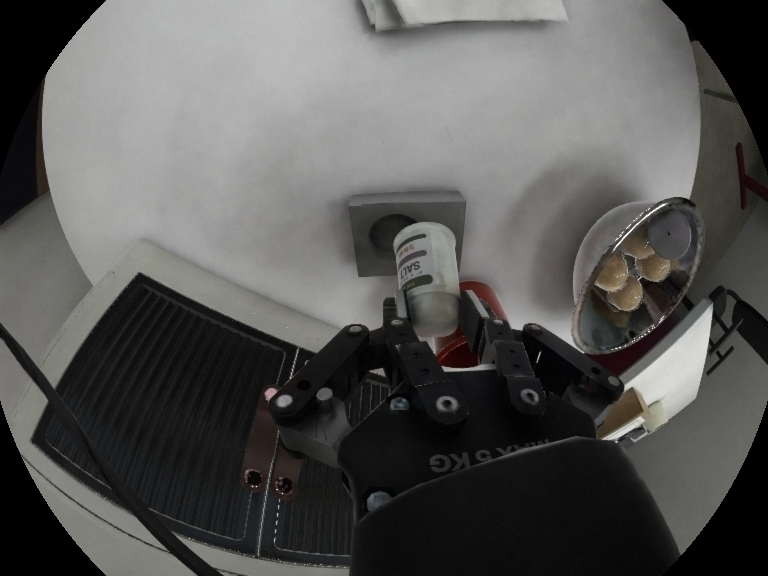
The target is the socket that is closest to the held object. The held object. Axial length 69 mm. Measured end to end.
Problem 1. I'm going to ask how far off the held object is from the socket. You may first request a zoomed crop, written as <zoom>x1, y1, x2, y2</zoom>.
<zoom>320, 130, 520, 330</zoom>
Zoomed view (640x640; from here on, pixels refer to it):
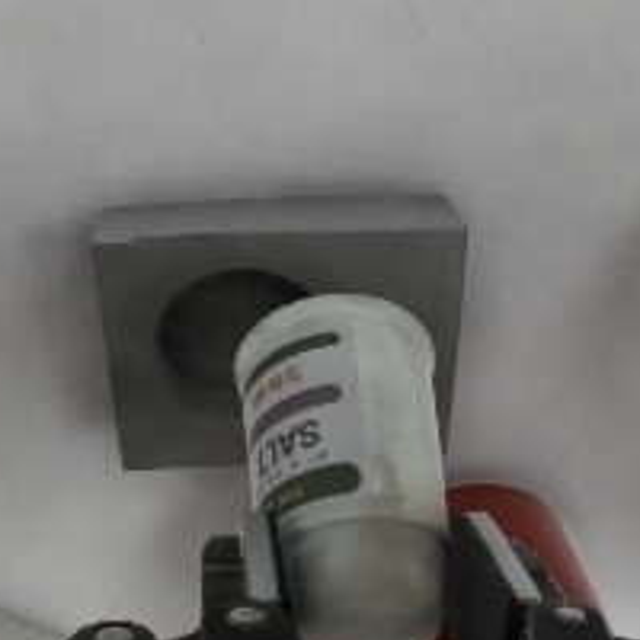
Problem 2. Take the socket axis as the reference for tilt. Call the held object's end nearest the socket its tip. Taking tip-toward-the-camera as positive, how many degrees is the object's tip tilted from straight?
20 degrees
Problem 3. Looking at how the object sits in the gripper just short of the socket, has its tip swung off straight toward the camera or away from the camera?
Its tip has swung 20° toward the camera.
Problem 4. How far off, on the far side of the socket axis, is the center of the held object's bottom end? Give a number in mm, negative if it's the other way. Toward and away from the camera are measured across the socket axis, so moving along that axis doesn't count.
-6.3
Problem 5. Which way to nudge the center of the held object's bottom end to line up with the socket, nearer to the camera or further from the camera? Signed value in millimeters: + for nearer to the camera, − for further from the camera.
-6.3
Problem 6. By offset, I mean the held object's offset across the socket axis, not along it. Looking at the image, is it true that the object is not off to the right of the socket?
No
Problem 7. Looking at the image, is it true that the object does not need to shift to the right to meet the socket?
Yes
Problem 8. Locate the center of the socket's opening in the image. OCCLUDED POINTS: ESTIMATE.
[242, 351]
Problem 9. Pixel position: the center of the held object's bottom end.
[333, 361]
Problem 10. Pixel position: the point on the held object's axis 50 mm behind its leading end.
[359, 560]
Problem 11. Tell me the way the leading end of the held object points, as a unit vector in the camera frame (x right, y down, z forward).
[-0.02, -0.86, 0.52]
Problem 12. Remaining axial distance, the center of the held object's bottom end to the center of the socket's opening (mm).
22.6 mm
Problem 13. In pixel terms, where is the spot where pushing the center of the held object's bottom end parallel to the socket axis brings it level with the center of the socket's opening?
[322, 317]
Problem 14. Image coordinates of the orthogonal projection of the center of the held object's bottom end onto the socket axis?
[245, 399]
